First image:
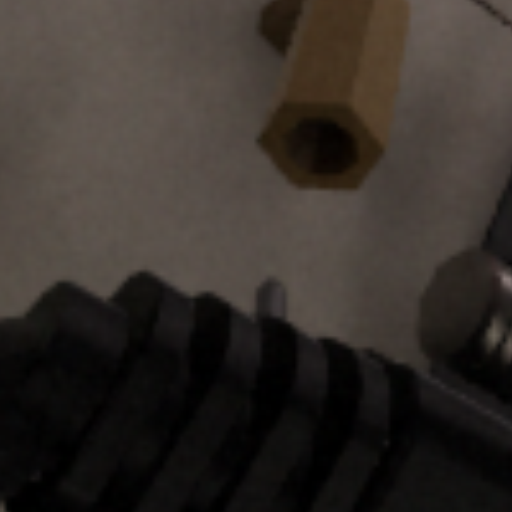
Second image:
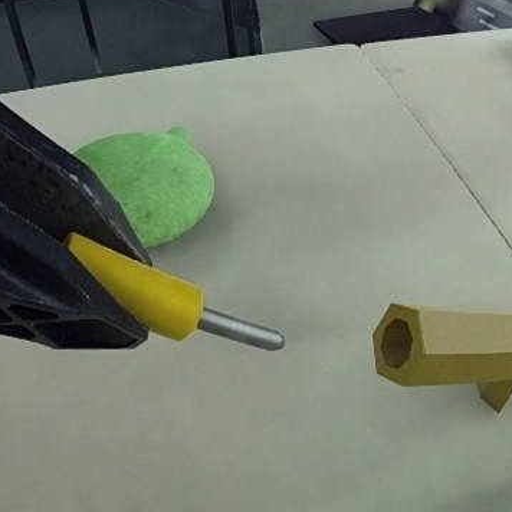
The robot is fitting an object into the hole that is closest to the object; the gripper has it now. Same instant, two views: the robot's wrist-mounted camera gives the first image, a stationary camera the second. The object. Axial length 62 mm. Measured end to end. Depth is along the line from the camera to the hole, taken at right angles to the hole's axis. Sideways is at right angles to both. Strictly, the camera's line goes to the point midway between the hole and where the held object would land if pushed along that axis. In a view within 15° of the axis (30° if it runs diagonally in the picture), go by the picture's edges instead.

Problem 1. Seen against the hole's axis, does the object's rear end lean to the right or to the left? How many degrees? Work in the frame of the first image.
right, 6.3°
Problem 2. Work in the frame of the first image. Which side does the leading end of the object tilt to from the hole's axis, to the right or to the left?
left
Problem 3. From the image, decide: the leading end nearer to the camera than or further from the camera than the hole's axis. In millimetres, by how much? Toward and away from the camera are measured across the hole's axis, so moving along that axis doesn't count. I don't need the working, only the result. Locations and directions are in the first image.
further, 4 mm
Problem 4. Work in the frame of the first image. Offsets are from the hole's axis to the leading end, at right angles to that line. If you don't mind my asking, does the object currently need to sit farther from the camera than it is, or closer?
closer
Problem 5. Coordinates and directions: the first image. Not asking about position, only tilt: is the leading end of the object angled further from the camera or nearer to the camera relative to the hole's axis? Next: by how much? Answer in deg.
further, 12.5°
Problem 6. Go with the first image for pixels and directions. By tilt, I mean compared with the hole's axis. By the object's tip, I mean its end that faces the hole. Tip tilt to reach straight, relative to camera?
12.5° toward the camera.
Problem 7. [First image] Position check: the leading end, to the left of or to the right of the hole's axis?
left
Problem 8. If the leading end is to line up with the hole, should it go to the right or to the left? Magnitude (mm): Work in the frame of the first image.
right, 2 mm
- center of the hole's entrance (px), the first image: (320,147)
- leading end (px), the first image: (272,286)
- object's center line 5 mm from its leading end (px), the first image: (271,303)
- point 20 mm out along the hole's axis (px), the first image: (302,216)
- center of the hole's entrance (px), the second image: (396,343)
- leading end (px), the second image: (281,343)
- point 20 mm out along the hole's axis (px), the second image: (337,339)
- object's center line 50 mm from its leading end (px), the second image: (106,281)
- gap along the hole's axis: 35 mm
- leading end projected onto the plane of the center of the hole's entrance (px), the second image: (388,351)
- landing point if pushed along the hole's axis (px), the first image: (306,159)
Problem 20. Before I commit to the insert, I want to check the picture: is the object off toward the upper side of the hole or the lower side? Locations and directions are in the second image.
It's off toward the lower side in the picture.
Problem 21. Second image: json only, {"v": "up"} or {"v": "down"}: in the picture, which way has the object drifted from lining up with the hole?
{"v": "down"}
